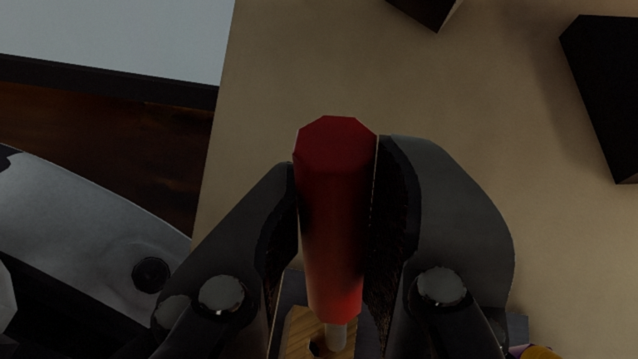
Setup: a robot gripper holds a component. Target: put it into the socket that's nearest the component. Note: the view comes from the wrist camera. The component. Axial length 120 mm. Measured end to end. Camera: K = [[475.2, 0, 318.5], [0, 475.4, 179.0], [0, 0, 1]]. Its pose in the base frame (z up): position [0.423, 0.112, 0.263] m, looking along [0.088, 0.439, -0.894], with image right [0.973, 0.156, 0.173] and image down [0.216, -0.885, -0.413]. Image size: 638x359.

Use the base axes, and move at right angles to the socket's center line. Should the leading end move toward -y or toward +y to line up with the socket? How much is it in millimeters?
0 mm
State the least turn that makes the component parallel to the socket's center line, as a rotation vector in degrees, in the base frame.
[12, 14, 0]
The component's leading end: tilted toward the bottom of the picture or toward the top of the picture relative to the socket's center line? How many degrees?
Down, 14 deg
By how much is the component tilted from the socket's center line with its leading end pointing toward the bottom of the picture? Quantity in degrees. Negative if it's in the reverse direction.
+14
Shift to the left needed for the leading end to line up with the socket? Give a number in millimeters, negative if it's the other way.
+4
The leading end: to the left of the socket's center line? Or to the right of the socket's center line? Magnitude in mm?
Right, 4 mm
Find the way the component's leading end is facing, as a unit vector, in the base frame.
[0.23, -0.21, -0.95]
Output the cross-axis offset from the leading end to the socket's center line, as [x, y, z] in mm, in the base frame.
[-3.6, -0.5, 0.0]
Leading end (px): (335, 342)
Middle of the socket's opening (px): (321, 345)
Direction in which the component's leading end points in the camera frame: [0.03, 0.63, 0.78]
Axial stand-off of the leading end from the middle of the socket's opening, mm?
Unclear from nearly end-on: probably 0 to 20 mm. A look from the side would help.
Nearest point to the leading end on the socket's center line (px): (327, 341)
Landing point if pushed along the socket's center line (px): (329, 345)
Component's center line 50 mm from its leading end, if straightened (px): (367, 325)
